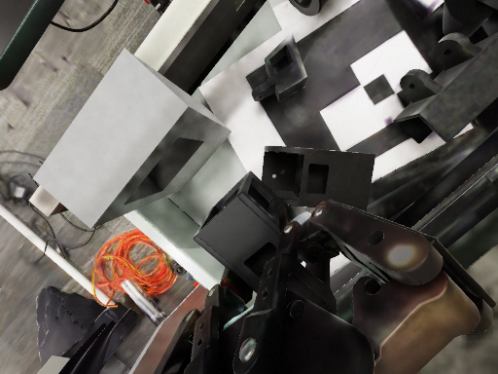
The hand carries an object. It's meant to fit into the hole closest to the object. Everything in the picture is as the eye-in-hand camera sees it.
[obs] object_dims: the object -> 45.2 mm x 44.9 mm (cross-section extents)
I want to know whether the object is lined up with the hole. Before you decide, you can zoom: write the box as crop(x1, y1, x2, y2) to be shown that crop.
crop(50, 90, 300, 340)
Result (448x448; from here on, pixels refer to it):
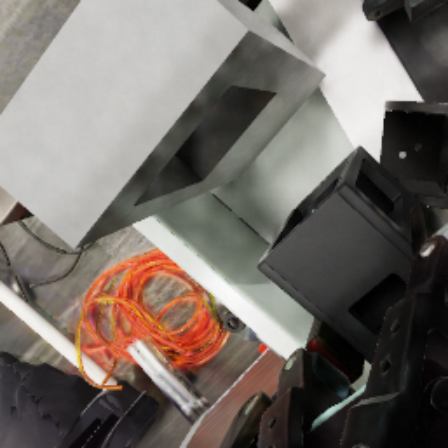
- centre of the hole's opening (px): [214, 142]
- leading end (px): [312, 199]
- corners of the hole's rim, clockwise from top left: [230, 85], [277, 92], [203, 180], [131, 207]
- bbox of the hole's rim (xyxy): [131, 85, 277, 207]
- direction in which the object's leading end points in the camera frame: [-0.72, -0.68, -0.15]
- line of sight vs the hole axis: 76°
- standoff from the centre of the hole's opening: 38.2 mm
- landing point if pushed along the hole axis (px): [234, 130]
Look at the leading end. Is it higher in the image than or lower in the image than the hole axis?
higher
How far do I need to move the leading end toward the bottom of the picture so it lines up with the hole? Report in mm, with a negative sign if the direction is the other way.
7.8
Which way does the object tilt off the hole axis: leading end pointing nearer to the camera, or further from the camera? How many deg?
nearer, 7°
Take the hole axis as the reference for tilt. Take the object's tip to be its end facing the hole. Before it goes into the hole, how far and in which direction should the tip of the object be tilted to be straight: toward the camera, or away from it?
7° away from the camera
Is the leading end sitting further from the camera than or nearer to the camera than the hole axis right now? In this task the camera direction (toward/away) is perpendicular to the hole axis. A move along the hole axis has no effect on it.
further
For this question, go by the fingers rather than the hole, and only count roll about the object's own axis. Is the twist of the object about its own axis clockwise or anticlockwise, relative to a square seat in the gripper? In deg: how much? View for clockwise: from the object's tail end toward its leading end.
anticlockwise, 1°
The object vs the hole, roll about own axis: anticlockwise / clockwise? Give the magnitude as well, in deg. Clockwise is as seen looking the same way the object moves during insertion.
anticlockwise, 9°
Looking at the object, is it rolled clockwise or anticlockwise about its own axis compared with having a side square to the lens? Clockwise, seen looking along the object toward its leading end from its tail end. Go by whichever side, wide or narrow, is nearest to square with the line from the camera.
anticlockwise
